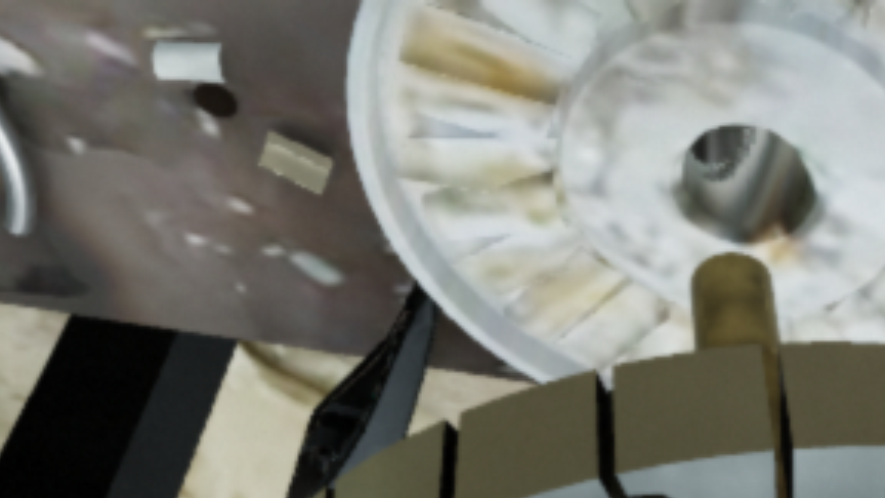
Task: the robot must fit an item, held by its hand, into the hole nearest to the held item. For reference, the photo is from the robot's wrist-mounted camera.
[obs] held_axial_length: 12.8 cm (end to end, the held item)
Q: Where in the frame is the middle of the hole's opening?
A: x=743, y=186

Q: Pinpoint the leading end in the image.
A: x=731, y=283

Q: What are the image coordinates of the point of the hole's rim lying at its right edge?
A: x=813, y=194

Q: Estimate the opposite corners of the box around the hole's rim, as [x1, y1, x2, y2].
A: [672, 126, 813, 242]

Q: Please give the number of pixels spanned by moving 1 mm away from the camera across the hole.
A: 4.6

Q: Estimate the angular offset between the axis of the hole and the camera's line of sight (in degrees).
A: 38°

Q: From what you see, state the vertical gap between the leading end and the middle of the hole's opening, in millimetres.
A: 33 mm

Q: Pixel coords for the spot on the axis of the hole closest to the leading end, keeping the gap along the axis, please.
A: x=735, y=316

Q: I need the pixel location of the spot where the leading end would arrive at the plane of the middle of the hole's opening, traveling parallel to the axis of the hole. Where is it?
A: x=739, y=153

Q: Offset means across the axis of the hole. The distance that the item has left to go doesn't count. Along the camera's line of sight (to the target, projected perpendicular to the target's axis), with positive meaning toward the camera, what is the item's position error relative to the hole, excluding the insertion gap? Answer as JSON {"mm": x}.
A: {"mm": 7}
